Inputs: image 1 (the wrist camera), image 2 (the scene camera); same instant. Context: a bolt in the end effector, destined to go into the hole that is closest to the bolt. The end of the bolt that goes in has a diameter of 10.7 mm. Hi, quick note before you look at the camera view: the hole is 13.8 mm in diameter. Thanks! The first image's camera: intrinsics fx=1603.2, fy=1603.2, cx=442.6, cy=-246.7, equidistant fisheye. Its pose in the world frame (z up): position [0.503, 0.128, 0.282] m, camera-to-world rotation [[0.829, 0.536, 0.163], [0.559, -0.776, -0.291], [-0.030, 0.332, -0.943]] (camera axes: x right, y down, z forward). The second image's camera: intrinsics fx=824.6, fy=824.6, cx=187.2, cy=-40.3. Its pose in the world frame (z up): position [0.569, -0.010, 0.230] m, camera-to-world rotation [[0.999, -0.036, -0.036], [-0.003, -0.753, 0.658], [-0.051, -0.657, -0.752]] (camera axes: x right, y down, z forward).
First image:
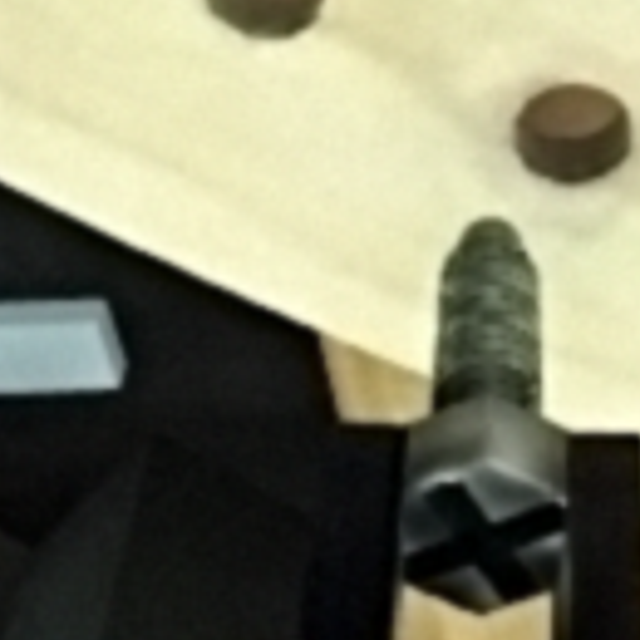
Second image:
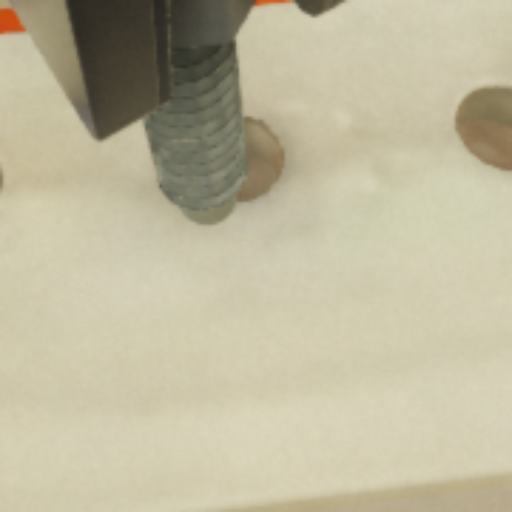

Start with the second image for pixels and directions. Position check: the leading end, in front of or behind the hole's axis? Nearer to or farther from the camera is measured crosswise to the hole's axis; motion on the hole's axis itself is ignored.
in front

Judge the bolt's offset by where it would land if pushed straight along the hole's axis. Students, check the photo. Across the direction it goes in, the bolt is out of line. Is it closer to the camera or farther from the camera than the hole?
Closer

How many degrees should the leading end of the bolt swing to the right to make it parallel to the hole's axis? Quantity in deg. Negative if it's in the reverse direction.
-3

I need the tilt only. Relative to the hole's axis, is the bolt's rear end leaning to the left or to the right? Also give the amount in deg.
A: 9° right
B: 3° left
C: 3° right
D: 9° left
B

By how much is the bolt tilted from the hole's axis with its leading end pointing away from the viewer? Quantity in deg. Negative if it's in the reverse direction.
-4

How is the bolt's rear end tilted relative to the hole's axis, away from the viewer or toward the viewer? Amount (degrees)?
4° away

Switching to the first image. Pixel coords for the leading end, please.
[490, 241]

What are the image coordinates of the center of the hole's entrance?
[572, 135]

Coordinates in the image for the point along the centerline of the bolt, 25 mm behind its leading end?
[487, 370]

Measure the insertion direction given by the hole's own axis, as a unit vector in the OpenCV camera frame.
[0.03, -0.33, 0.94]

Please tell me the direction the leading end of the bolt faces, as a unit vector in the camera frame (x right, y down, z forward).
[0.04, -0.26, 0.97]

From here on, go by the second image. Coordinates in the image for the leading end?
[207, 200]

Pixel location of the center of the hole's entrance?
[233, 155]

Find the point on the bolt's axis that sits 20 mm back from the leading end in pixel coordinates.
[192, 109]

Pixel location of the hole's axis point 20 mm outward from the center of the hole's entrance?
[231, 79]

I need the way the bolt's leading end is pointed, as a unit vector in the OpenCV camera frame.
[0.10, 0.70, 0.71]

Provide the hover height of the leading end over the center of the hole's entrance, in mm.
10.8

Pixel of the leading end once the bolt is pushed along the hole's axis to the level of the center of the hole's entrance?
[210, 235]

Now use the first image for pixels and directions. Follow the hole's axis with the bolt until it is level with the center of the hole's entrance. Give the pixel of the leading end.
[490, 188]
